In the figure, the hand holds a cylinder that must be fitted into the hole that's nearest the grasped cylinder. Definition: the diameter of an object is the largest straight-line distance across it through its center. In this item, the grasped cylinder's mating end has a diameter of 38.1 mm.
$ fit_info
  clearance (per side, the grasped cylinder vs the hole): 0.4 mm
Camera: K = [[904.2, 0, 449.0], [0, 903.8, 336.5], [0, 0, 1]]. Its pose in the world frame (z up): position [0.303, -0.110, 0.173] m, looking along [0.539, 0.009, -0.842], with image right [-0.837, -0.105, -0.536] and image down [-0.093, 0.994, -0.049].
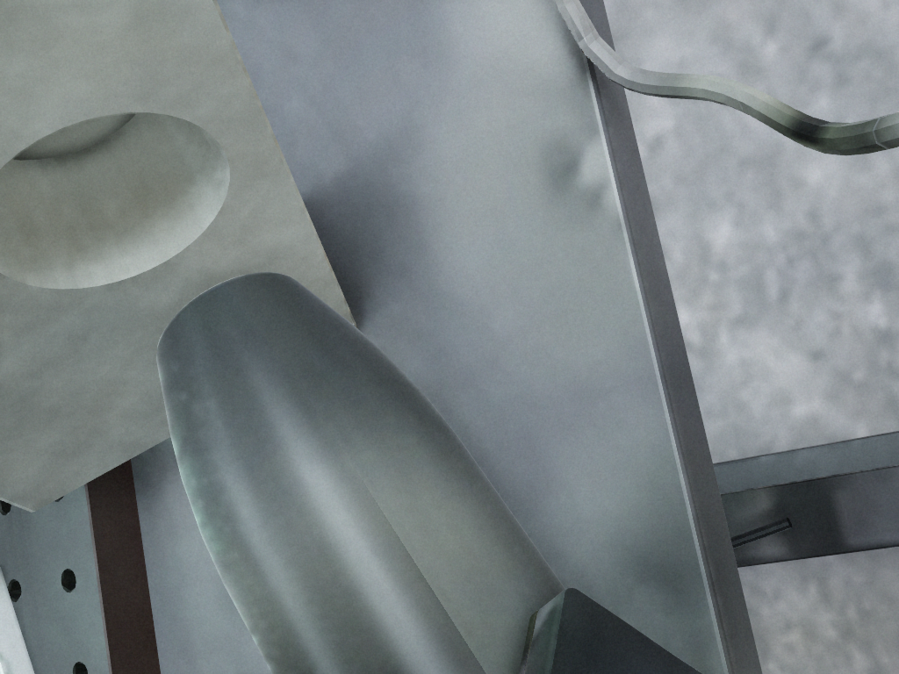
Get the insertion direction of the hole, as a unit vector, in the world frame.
[0.68, -0.73, 0.00]
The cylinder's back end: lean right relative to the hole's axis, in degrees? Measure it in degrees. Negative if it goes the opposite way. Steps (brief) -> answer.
Leading end at (227,320)
50 mm back along its center line: (394,588)
If it were straight, that would be at (374,602)
The difference has a component of 23.7 px right
At about 7.34 px/mm, that's 23.7 / 7.34 = 3.2 mm
Its back end leans asin(3.2 / 50) = 4° that way, so its leading end points left
Answer: 4
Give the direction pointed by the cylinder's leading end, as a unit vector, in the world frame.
[0.73, -0.69, 0.03]
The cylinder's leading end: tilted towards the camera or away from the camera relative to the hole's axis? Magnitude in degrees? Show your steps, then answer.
If it were straight, the cylinder would be seen about 61° from end-on
It's seen about 60° from end-on
Its back end leans 61 - 60 = 1° towards the camera, so its leading end points away from the camera
Answer: Away, 1 degree
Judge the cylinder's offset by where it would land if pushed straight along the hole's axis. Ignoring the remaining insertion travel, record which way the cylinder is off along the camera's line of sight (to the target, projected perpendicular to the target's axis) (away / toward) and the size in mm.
Away, 11.2 mm
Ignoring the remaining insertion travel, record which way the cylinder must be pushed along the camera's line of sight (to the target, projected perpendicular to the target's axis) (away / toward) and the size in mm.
Toward, 11.2 mm
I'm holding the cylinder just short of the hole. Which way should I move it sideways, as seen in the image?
Left.
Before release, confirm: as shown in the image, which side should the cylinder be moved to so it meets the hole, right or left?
Left
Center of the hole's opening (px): (110,208)
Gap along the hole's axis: 20.3 mm
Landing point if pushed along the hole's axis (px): (178,225)
